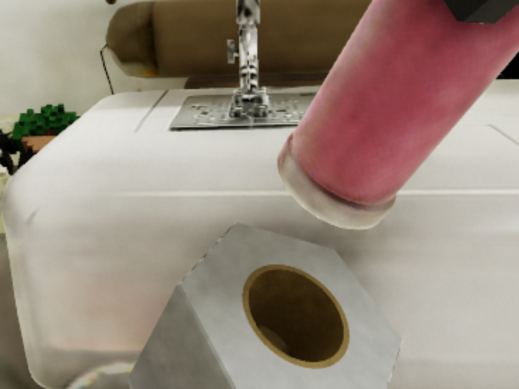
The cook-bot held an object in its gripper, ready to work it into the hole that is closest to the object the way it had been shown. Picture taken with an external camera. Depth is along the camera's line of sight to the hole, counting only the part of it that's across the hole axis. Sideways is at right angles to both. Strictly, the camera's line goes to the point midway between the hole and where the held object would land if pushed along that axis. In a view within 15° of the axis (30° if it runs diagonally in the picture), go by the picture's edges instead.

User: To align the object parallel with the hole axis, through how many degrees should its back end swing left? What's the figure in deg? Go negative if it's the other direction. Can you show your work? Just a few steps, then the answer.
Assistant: Leading end at (329, 184)
30 mm back along its center line: (439, 32)
If it were straight, that would be at (436, 29)
The difference has a component of 4.3 px right
At about 7.44 px/mm, that's 4.3 / 7.44 = 0.6 mm
Its back end leans asin(0.6 / 30) = 1° that way, so its leading end points left
So: +1

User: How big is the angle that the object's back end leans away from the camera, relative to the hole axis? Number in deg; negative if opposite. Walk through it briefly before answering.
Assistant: Leading end at (329, 184)
30 mm back along its center line: (439, 32)
If it were straight, that would be at (436, 29)
The difference has a component of 1.6 px towards the camera
At about 2.03 px/mm, that's 1.6 / 2.03 = 0.8 mm
Its back end leans asin(0.8 / 30) = 2° that way, so its leading end points away from the camera
So: -2
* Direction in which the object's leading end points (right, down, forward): [-0.34, 0.67, 0.66]
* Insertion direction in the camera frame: [-0.34, 0.70, 0.63]

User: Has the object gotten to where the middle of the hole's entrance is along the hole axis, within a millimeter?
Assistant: No
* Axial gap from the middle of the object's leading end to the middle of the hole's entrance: 33.9 mm
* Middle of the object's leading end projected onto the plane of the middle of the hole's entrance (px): (251, 297)
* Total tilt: 2 deg
